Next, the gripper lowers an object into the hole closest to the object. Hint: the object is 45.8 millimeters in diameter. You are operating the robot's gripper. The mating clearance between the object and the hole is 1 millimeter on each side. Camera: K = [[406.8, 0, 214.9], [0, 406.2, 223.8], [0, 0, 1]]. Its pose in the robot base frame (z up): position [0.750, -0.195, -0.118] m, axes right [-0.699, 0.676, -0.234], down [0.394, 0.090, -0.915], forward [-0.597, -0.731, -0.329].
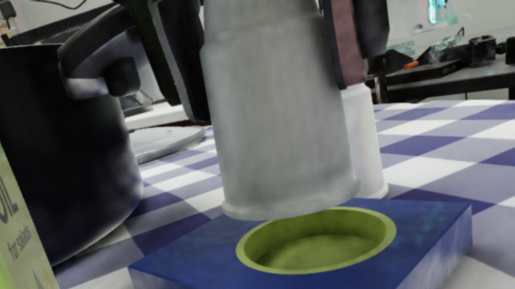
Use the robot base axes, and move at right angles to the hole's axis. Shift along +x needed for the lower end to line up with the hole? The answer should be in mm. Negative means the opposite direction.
-2.3
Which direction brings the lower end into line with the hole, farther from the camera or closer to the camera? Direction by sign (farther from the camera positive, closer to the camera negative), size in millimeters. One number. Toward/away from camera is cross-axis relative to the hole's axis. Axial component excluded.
-1.0
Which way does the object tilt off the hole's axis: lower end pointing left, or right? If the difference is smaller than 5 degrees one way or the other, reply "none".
none
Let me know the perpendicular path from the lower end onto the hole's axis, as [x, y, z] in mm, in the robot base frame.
[-2.3, 4.5, 0.0]
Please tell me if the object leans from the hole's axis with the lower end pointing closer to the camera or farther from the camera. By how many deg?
Closer, 3 degrees
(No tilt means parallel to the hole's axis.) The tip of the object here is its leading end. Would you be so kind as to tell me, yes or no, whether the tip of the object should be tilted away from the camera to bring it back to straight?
Yes
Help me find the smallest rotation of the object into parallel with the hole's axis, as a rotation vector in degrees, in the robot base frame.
[-2, 3, 0]
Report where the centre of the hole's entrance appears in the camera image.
(311, 235)
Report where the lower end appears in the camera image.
(289, 197)
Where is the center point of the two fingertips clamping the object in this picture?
(275, 102)
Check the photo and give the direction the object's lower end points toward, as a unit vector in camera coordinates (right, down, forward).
[0.21, 0.94, 0.28]
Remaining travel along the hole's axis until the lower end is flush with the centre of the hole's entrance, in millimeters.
14.5 mm
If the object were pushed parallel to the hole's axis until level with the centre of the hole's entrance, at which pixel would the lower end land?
(297, 236)
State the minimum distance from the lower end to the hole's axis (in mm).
5.1 mm
